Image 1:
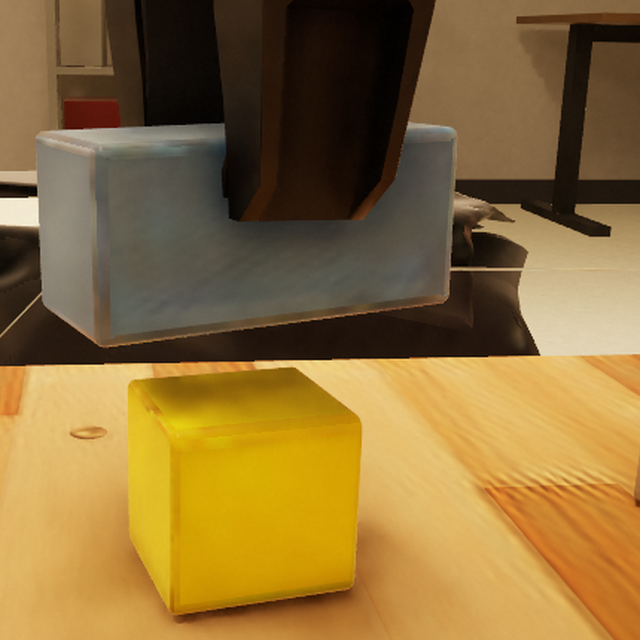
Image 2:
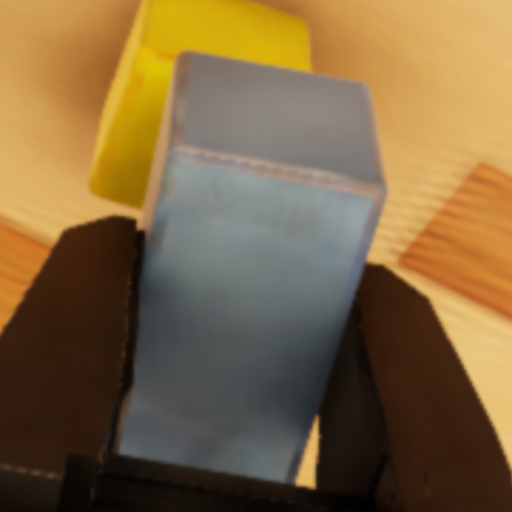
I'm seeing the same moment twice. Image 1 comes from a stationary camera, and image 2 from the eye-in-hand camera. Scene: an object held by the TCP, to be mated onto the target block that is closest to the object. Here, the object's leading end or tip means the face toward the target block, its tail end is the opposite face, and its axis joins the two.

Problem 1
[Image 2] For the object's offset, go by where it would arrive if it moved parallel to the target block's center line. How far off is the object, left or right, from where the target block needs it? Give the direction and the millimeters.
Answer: 6 mm right

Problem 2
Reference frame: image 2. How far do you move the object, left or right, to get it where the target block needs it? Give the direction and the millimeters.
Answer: 6 mm left

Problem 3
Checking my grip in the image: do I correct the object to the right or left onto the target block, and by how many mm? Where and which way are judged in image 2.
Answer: Left, 6 mm

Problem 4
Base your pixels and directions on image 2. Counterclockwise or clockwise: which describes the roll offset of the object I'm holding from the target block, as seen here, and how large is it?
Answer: Counterclockwise, 8°.

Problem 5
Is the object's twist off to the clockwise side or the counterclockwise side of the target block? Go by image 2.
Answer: counterclockwise

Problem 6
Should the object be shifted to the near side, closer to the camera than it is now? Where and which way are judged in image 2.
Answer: Yes
